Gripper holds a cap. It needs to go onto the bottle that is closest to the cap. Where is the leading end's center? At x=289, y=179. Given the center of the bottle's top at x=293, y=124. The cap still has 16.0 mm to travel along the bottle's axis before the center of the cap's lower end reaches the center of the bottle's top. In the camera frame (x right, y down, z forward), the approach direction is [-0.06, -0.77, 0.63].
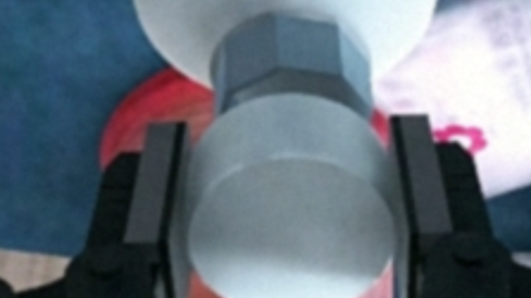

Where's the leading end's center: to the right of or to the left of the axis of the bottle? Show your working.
Leading end at x=289, y=179, bottle at x=293, y=124
Gap along the axis ≈ 16.0 mm
Pushed straight on, it lands at x=286, y=115
Its miss has a component of 6.7 px left
Scale that way ≈ 5.34 px/mm
Offset = 6.7 / 5.34 = 1.3 mm
Answer: Left
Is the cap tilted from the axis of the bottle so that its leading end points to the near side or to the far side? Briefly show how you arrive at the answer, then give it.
If it were straight, the cap would be seen about 49° from end-on
It's seen about 37° from end-on
Its rear end leans 49 - 37 = 12° to the near side, so its leading end points to the far side
Answer: Far side
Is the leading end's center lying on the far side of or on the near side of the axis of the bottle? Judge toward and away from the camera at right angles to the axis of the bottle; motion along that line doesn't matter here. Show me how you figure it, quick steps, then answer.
Leading end at x=289, y=179, bottle at x=293, y=124
Gap along the axis ≈ 16.0 mm
Pushed straight on, it lands at x=286, y=115
Its miss has a component of 10.0 px to the near side
Scale that way ≈ 3.74 px/mm
Offset = 10.0 / 3.74 = 2.7 mm
Answer: Near side
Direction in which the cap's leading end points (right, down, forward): [-0.05, -0.62, 0.78]
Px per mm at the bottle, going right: 5.3
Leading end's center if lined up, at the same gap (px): x=297, y=189
